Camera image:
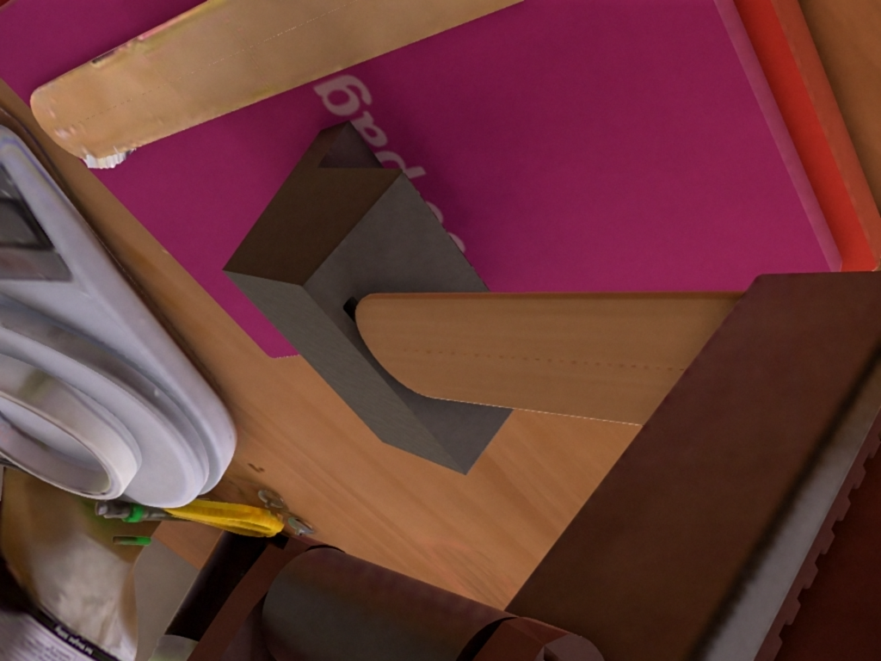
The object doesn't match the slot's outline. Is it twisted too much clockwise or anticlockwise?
clockwise
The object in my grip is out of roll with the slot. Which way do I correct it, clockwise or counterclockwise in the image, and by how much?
Counterclockwise, by 10°.
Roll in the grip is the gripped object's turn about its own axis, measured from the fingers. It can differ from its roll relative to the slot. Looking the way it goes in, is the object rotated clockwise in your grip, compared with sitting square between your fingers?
Yes
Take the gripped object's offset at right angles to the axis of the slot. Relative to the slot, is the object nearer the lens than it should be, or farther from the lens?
Nearer
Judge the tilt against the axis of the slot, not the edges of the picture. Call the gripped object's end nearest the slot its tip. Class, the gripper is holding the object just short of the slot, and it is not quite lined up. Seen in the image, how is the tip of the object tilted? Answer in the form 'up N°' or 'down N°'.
down 6°
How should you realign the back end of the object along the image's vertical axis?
Tilt it down
